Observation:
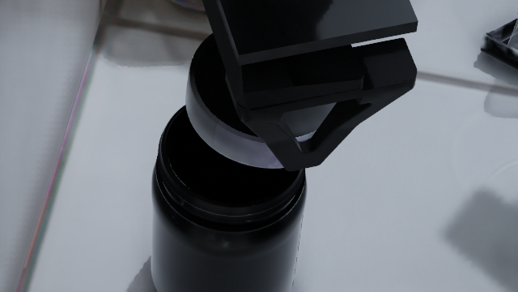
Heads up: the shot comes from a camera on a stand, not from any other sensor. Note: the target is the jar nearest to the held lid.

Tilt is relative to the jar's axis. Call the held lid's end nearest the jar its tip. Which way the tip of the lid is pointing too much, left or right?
It points too much to the left.
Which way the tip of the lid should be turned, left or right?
It should be turned to the right.
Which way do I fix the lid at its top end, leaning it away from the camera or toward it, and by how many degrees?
Toward the camera, 2°
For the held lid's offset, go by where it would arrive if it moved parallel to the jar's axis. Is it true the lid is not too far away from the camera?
No
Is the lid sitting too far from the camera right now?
Yes
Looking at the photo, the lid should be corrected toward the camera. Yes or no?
Yes
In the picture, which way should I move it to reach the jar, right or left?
left
